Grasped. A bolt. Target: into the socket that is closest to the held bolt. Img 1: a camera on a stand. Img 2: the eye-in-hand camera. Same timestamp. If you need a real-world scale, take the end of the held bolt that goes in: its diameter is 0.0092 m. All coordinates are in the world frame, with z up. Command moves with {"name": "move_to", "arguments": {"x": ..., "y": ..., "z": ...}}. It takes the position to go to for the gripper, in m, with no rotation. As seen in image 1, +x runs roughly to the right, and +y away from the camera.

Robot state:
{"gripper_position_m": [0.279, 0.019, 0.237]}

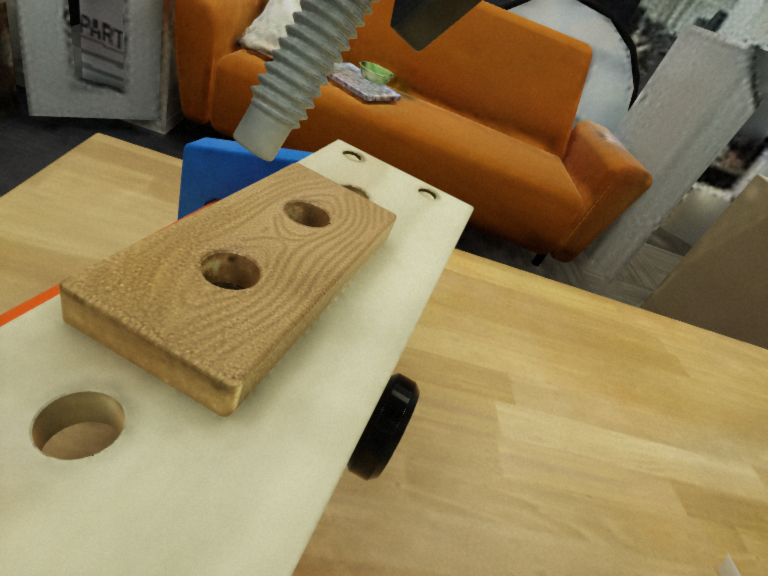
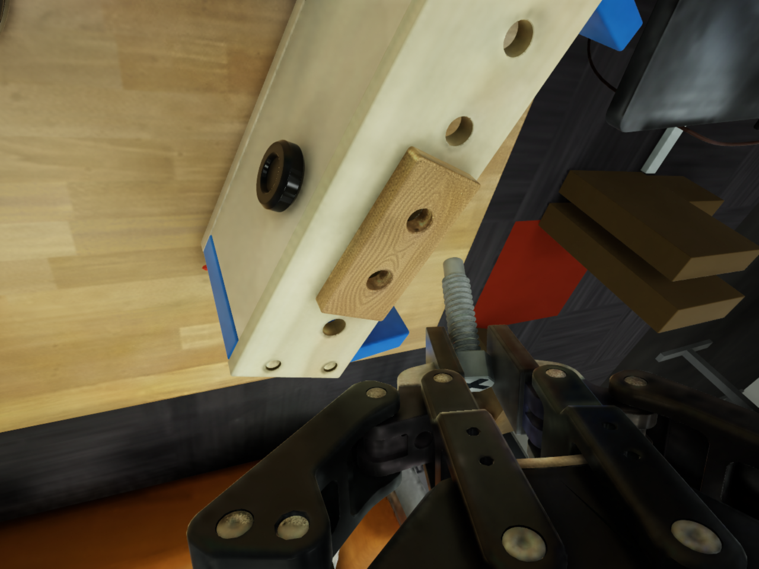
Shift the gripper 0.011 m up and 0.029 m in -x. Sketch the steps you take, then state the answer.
Now at [0.279, 0.019, 0.237]
Move by [-0.029, 0.000, 0.011]
x: 0.279 - 0.029 = 0.250
y: 0.019 + 0.000 = 0.019
z: 0.237 + 0.011 = 0.248
Answer: {"name": "move_to", "arguments": {"x": 0.250, "y": 0.019, "z": 0.248}}
